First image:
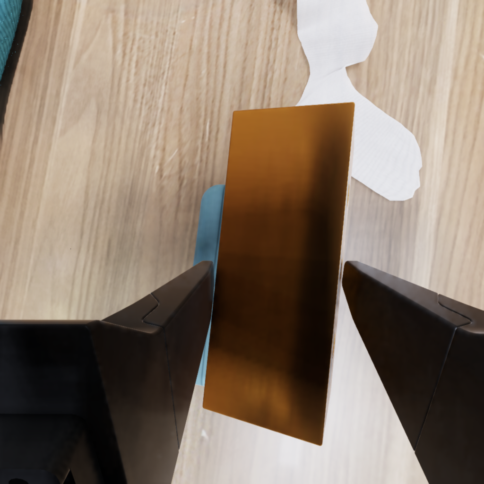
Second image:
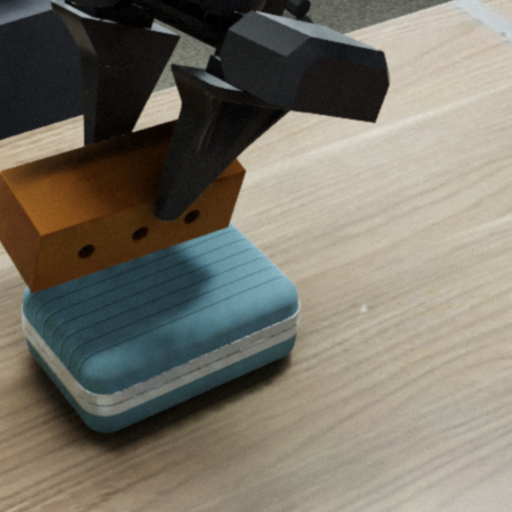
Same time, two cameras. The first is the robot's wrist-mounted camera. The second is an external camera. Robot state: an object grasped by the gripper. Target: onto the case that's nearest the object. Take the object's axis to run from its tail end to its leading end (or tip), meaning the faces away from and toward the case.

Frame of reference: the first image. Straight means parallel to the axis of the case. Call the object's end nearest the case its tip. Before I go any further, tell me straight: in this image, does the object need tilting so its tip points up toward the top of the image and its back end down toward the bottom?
No
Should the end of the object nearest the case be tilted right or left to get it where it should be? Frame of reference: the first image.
left
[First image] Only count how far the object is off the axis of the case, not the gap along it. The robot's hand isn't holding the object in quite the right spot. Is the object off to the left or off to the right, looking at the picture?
It's off to the right.
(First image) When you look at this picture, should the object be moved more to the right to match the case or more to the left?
left
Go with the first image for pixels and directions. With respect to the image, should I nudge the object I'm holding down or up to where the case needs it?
down
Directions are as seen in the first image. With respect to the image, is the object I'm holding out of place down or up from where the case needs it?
up
